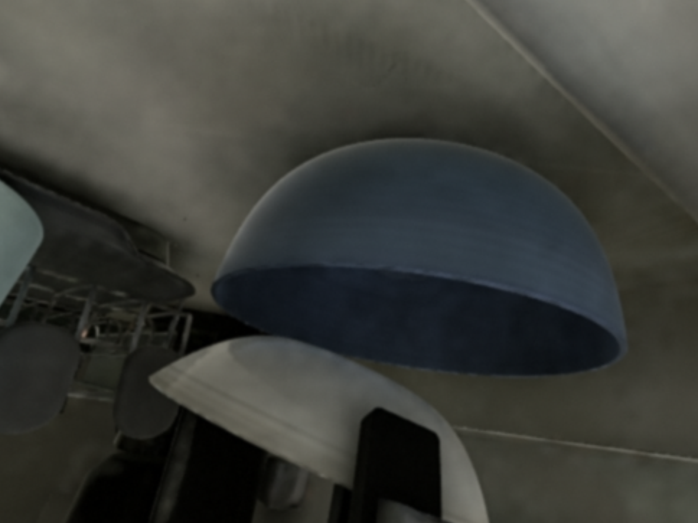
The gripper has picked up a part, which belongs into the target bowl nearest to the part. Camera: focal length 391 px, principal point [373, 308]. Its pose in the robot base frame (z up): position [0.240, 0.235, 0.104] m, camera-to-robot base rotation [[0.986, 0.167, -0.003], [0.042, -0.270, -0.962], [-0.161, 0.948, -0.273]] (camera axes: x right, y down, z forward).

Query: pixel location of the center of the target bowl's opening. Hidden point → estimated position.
[405, 340]

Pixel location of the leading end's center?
[354, 374]

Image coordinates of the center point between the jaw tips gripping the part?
[391, 433]

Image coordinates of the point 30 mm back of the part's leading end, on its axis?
[323, 443]

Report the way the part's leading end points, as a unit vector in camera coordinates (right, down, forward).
[0.40, -0.86, 0.31]

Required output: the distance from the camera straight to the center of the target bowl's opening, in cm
17.9 cm

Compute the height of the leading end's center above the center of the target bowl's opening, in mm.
19.7 mm

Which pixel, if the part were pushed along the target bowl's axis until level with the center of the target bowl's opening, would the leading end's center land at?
[362, 330]

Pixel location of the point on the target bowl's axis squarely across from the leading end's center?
[399, 383]

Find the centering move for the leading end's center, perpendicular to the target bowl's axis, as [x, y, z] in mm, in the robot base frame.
[19.8, -5.8, 0.0]

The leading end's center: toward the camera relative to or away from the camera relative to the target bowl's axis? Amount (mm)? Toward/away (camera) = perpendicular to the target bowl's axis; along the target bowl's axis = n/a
Unclear from this view: somewhere between 11.0 mm toward and 3.0 mm away. I'd look again from closer, or from another side.

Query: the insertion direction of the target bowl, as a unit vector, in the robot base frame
[0.00, 0.00, -1.00]

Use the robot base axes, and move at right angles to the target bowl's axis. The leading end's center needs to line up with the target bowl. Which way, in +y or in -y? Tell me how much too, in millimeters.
Hard to tell from this view: somewhere between 11.0 mm -y and 2.0 mm +y. A closer look or another angle would help.

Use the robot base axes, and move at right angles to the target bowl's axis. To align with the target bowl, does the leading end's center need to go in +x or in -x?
+x

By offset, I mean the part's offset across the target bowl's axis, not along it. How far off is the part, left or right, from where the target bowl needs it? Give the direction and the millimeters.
19.6 mm left

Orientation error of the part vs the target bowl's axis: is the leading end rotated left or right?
Right

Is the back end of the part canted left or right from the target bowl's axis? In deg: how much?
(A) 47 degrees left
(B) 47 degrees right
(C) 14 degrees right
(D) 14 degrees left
D

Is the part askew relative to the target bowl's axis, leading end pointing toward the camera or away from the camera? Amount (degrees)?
Away, 3 degrees

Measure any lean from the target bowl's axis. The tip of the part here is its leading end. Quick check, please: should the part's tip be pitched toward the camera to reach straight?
Yes

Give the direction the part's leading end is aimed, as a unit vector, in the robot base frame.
[0.25, -0.04, -0.97]
